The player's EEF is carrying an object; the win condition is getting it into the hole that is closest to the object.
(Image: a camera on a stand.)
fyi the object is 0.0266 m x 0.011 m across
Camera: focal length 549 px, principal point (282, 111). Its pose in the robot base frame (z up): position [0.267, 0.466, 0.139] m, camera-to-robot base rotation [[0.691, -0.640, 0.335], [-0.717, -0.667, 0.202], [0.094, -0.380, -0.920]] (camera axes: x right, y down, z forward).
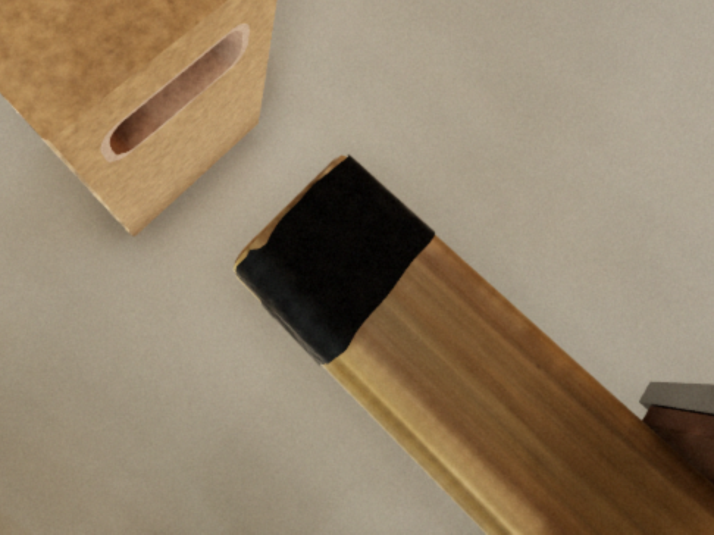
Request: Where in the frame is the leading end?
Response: (288, 207)
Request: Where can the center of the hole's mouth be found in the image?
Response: (180, 92)
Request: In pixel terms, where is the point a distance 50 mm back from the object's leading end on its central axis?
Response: (551, 459)
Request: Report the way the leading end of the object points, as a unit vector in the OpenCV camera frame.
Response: [-0.72, -0.66, 0.22]
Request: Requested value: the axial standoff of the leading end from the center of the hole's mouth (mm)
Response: 24.6 mm
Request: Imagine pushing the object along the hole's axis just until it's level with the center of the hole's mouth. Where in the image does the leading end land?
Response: (182, 103)
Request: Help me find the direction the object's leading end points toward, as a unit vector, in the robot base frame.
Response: [-0.01, 1.00, -0.02]
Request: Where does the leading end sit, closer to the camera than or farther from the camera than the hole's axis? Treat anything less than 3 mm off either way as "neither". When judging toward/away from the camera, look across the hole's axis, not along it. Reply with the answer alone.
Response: Farther
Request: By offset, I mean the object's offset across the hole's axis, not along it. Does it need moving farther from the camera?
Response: No.
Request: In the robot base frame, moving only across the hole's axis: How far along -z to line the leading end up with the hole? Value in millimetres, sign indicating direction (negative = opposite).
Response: -4.2
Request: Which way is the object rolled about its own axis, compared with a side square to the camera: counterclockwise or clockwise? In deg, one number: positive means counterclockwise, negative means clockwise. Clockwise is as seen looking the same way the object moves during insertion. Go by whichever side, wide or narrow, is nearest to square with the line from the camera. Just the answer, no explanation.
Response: -24
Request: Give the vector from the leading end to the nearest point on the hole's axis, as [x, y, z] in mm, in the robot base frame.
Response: [0.1, 0.0, 4.2]
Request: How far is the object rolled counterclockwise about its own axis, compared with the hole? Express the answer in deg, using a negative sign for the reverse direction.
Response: -10
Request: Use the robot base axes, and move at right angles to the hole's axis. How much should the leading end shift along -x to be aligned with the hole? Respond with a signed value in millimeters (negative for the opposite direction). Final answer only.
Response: -0.1
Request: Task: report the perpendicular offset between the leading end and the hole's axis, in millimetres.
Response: 4.2 mm
